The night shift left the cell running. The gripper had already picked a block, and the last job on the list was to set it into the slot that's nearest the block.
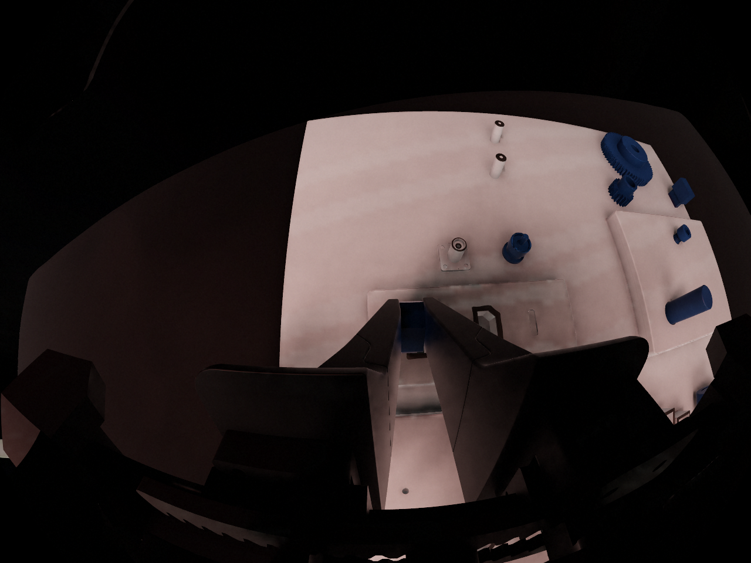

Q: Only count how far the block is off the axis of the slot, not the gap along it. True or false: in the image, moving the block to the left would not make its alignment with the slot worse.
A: False
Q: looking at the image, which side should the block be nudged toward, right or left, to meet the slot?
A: right
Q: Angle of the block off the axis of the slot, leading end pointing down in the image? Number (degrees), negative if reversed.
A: 4
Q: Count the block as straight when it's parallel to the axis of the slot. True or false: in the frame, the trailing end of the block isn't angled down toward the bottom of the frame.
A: True
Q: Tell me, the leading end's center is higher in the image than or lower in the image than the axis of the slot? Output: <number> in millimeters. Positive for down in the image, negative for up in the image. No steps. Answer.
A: 2.2
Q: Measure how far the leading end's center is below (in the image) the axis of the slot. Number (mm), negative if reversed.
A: 2.2
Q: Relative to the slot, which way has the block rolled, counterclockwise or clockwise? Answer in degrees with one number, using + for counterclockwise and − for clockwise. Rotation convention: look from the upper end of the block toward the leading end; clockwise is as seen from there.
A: -1
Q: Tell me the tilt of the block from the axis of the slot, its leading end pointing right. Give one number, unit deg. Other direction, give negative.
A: -1
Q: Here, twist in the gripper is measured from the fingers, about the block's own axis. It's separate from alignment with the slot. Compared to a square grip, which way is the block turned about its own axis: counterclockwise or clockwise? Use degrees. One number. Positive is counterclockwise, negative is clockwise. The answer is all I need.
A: -1
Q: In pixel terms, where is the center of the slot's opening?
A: (417, 334)
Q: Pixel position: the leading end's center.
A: (408, 332)
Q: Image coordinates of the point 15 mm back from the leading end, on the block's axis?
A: (410, 323)
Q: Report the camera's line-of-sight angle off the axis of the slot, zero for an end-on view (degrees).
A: 11
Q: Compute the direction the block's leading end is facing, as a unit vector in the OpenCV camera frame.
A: [0.05, 0.42, 0.91]
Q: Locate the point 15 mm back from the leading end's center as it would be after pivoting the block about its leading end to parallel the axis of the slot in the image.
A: (410, 326)
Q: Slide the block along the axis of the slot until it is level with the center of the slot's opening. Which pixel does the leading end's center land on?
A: (407, 338)
